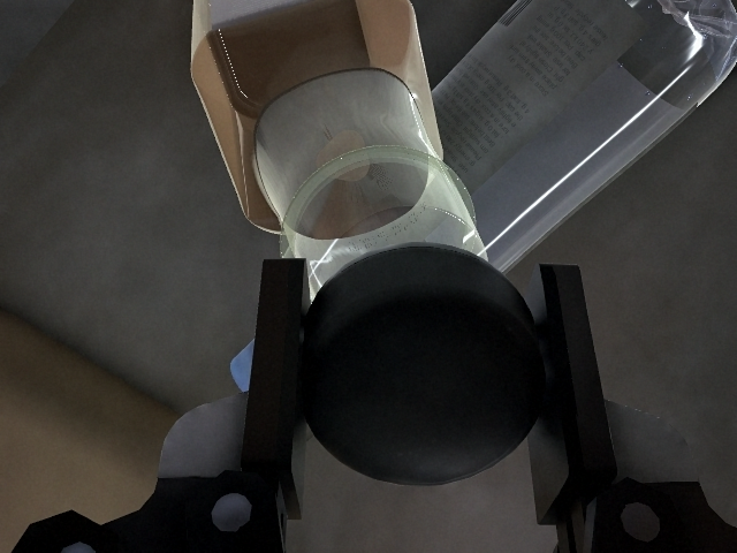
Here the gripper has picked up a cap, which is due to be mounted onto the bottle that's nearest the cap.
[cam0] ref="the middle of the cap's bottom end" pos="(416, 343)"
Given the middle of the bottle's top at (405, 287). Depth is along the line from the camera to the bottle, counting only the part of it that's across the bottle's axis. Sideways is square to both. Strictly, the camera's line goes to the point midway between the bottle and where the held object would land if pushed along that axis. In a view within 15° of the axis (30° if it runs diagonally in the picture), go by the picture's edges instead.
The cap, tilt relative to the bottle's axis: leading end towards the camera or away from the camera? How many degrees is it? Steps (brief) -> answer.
Leading end at (416, 343)
10 mm back along its center line: (419, 377)
If it were straight, that would be at (431, 379)
The difference has a component of 5.9 px towards the camera
At about 4.68 px/mm, that's 5.9 / 4.68 = 1.3 mm
Its tail end leans asin(1.3 / 10) = 7° that way, so its leading end points away from the camera
Answer: Away, 7 degrees
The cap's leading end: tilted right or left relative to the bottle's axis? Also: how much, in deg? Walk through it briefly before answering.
Leading end at (416, 343)
10 mm back along its center line: (419, 377)
If it were straight, that would be at (431, 379)
The difference has a component of 10.0 px left
At about 6.18 px/mm, that's 10.0 / 6.18 = 1.6 mm
Its tail end leans asin(1.6 / 10) = 9° that way, so its leading end points right
Answer: Right, 9 degrees
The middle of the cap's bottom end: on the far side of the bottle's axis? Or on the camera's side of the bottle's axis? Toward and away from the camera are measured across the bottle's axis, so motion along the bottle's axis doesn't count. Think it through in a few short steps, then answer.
Leading end at (416, 343), bottle at (405, 287)
Gap along the axis ≈ 5.3 mm
Pushed straight on, it lands at (409, 326)
Its miss has a component of 37.2 px away from the camera
Scale that way ≈ 4.59 px/mm
Offset = 37.2 / 4.59 = 8.1 mm
Answer: Far side
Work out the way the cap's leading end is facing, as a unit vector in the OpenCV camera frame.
[0.00, -0.46, 0.89]
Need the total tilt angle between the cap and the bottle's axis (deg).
12 degrees
